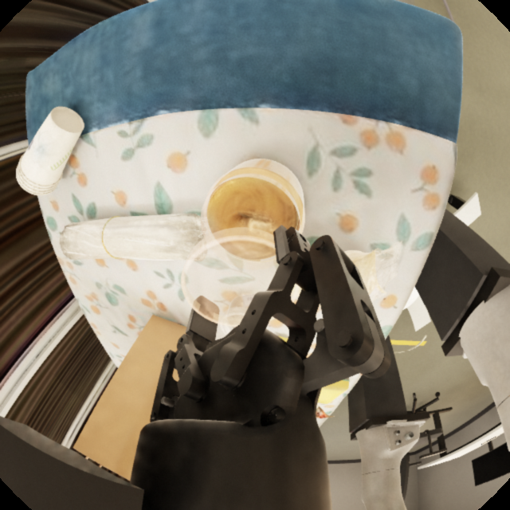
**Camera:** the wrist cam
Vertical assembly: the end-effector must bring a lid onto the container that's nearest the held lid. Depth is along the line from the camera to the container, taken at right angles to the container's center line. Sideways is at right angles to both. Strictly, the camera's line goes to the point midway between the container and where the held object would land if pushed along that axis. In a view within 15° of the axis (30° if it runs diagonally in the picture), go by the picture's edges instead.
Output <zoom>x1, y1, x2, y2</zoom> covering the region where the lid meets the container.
<zoom>130, 100, 380, 350</zoom>
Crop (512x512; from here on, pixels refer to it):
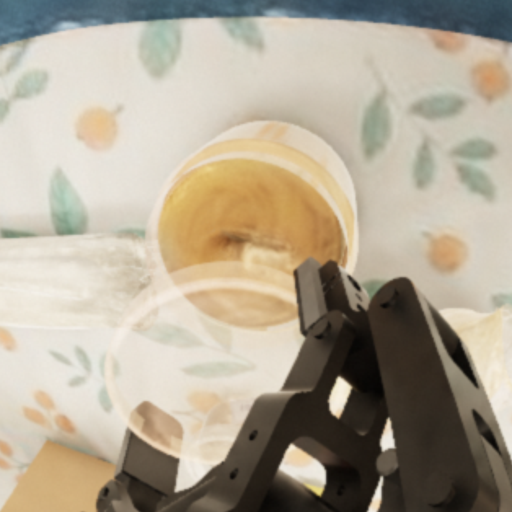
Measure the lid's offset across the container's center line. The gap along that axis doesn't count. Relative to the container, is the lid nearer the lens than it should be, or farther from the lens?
Farther
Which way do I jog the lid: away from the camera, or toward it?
toward
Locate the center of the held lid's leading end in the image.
(227,368)
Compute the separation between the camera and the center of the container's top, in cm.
18.0 cm
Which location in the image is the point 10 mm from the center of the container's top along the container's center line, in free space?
(241,258)
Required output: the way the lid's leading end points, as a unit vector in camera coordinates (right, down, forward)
[-0.05, -0.54, 0.84]
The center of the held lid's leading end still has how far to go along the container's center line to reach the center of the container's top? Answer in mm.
34.9 mm
